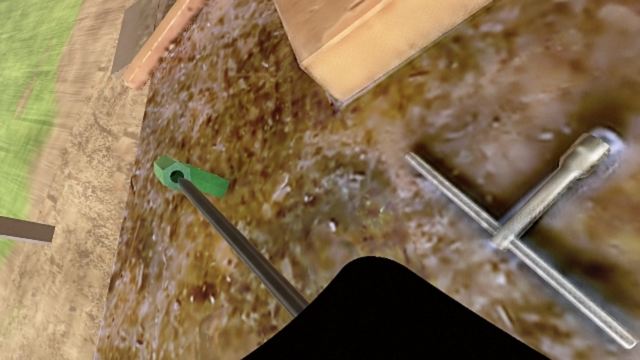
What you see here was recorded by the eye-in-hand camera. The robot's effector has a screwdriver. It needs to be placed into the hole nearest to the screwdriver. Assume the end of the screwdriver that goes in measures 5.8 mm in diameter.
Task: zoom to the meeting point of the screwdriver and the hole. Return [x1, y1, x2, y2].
[130, 140, 230, 240]
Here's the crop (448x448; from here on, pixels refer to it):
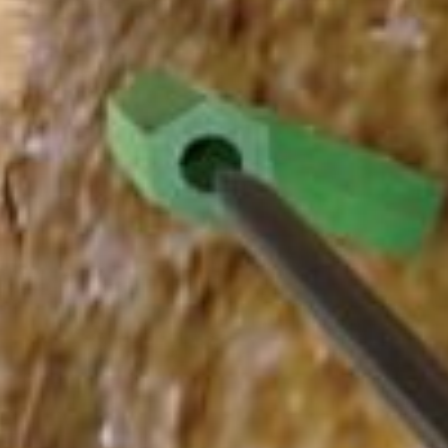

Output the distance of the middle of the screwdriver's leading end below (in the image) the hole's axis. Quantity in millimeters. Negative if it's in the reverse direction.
0.1

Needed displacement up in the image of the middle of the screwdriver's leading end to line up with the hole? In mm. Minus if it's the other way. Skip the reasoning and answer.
0.1

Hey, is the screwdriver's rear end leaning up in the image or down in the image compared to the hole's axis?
down

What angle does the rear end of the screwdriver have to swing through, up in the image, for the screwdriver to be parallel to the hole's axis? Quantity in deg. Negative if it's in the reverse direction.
12

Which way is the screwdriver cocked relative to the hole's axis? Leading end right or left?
left

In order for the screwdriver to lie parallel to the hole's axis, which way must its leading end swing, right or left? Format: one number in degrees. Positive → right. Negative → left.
7
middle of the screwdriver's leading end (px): x=221, y=173
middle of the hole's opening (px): x=211, y=164
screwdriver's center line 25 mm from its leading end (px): x=300, y=259
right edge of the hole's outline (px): x=242, y=162
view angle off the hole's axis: 11°
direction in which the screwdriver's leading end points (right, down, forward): [-0.57, -0.32, 0.76]

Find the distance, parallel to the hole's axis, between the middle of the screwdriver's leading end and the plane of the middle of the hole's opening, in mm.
Can't tell exactly when looking along the axis: probably 0 to 15 mm. A look from the side would help.
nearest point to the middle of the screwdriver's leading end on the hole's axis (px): x=221, y=173
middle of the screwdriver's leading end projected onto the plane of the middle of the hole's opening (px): x=211, y=165
